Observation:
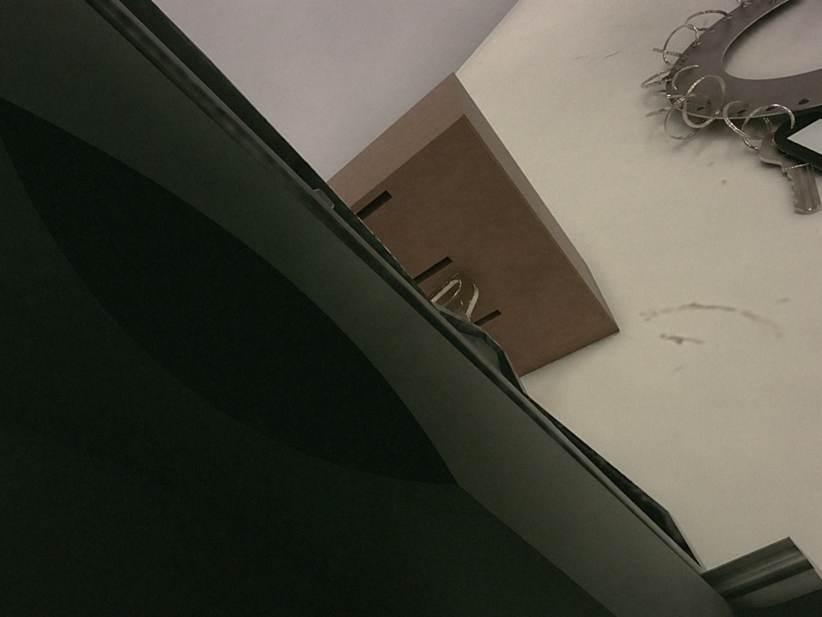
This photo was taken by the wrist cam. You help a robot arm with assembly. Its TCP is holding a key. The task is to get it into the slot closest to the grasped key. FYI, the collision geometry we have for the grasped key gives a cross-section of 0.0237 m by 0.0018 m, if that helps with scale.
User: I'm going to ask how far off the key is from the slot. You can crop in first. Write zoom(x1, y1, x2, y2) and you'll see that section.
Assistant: zoom(380, 210, 540, 370)
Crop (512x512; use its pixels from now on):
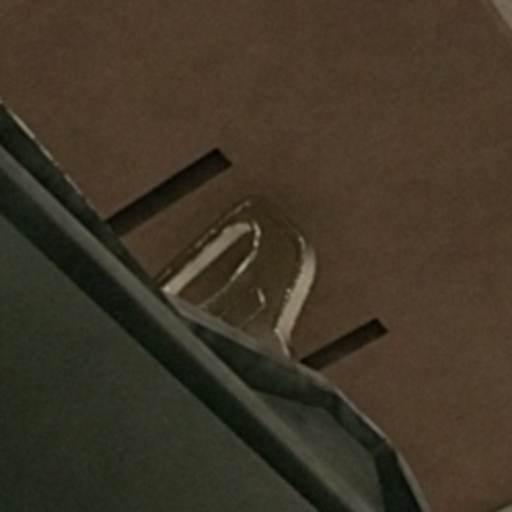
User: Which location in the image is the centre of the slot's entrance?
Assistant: (141, 210)
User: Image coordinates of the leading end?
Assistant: (199, 242)
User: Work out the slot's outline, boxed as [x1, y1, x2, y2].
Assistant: [54, 146, 233, 269]
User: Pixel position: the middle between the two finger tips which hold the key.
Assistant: (206, 413)
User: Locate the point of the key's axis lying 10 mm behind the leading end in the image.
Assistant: (221, 297)
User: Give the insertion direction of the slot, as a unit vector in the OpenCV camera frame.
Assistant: [0.00, -0.66, 0.75]
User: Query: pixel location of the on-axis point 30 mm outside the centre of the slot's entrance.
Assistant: (147, 382)
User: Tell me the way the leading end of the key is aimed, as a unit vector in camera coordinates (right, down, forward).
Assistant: [-0.18, -0.65, 0.74]
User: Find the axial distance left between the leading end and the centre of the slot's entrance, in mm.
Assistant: 9.2
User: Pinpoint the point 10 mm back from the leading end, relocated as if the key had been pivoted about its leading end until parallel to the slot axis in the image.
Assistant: (204, 299)
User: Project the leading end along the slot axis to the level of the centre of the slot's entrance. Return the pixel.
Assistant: (196, 194)
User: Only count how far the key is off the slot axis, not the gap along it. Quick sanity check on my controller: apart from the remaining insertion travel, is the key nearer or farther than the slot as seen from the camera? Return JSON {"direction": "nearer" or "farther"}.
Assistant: {"direction": "nearer"}
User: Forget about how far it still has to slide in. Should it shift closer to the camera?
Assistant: No
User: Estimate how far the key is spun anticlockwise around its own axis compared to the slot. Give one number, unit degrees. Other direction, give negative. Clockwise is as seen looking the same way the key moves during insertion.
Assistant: +6
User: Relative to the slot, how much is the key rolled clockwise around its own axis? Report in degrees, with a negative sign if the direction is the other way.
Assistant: -6
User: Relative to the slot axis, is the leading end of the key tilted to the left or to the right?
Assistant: left
